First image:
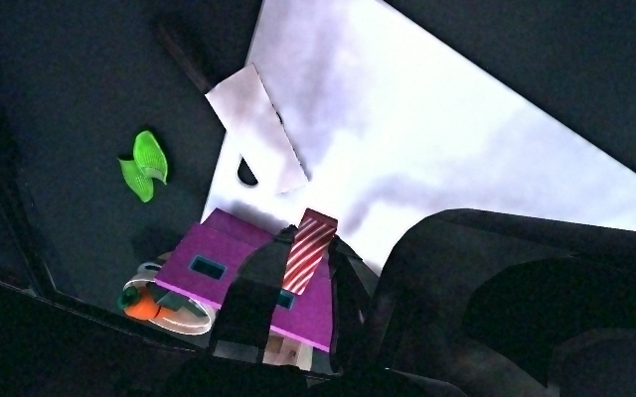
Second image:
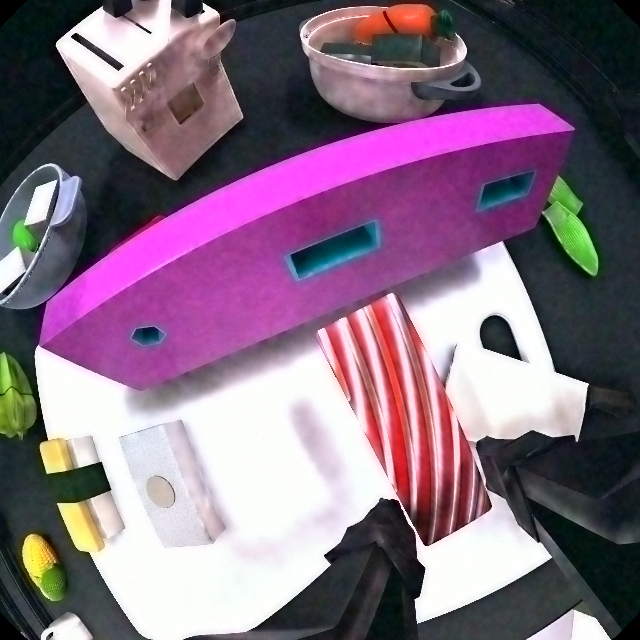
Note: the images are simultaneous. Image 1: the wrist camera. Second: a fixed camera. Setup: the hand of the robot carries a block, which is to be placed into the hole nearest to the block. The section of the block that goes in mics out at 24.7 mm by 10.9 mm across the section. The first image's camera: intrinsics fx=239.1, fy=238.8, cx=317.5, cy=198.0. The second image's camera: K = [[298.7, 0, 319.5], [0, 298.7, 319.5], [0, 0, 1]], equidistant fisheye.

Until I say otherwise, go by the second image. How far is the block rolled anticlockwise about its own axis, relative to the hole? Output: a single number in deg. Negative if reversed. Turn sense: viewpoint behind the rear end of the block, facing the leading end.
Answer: -1

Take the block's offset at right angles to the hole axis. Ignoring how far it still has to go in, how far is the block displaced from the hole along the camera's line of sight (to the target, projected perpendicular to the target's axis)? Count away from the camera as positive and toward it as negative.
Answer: +7.4 mm

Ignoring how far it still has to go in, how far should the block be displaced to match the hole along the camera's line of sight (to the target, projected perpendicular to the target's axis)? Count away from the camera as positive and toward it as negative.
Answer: -7.4 mm

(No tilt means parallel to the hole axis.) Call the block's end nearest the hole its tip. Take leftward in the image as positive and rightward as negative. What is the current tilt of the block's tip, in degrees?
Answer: 2°

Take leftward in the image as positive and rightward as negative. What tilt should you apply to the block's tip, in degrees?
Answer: -2°

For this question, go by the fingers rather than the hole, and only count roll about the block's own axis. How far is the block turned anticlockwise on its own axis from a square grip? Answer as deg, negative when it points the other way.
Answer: -9

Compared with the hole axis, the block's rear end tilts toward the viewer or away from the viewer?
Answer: Away

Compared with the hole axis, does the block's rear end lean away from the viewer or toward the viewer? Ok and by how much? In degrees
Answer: Away, 23°

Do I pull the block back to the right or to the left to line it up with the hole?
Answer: right

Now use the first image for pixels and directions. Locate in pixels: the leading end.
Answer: x=288, y=285

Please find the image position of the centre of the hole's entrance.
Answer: x=278, y=297

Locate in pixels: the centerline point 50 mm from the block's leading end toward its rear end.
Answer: x=309, y=243

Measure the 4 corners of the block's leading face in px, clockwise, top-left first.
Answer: x=277, y=275, x=303, y=285, x=301, y=295, x=273, y=284

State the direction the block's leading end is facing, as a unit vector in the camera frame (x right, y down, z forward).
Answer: [-0.36, 0.79, 0.49]

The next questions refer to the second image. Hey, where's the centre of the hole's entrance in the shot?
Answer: x=335, y=250

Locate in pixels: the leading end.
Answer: x=353, y=313

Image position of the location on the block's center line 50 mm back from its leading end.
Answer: x=428, y=464

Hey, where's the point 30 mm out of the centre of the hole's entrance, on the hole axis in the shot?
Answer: x=380, y=340

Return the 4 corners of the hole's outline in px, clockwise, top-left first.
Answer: x=288, y=255, x=374, y=221, x=377, y=247, x=299, y=279

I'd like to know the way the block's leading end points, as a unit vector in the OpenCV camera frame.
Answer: [-0.45, -0.89, 0.10]

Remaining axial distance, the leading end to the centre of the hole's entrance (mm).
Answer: 16.7 mm

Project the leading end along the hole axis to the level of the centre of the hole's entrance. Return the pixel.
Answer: x=332, y=269

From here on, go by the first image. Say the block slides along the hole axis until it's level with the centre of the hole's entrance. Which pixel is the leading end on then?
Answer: x=284, y=289
